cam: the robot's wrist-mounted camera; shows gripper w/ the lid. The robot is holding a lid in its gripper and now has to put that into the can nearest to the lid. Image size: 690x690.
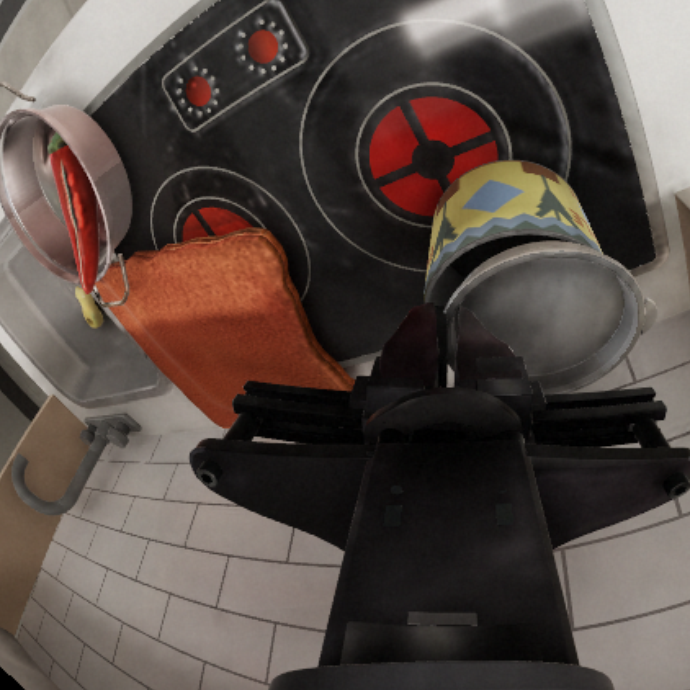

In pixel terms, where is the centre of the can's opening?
x=520, y=313

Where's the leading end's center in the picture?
x=540, y=315

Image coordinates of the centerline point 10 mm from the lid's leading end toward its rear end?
x=545, y=337

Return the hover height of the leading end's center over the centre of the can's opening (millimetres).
0.6 mm

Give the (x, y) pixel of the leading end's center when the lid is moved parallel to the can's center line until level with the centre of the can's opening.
x=540, y=314

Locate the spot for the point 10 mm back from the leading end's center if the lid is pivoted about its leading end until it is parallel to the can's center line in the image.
x=544, y=337

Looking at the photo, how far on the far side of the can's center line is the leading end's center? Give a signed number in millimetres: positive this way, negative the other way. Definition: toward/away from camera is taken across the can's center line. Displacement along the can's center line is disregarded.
2.3

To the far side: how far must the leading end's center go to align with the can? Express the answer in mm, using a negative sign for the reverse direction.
-2.3
